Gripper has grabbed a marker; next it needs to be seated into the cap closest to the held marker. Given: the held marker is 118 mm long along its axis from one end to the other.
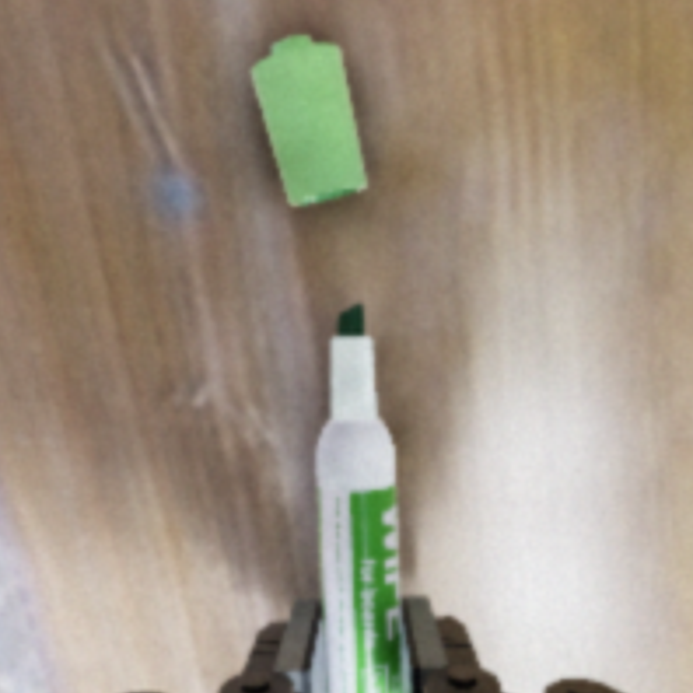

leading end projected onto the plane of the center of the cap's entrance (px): (327, 193)
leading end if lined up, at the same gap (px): (354, 300)
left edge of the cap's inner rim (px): (295, 204)
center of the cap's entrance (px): (328, 195)
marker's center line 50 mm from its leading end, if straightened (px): (411, 530)
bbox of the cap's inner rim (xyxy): [295, 186, 361, 204]
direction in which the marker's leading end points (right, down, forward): [-0.03, -0.98, -0.20]

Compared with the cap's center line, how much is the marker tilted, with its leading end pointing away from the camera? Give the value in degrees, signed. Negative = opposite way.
+6
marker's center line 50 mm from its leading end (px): (363, 545)

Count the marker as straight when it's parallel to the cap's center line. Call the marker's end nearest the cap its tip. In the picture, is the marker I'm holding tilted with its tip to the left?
No

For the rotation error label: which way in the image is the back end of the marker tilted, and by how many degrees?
Left, 12°
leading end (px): (354, 302)
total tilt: 14 degrees
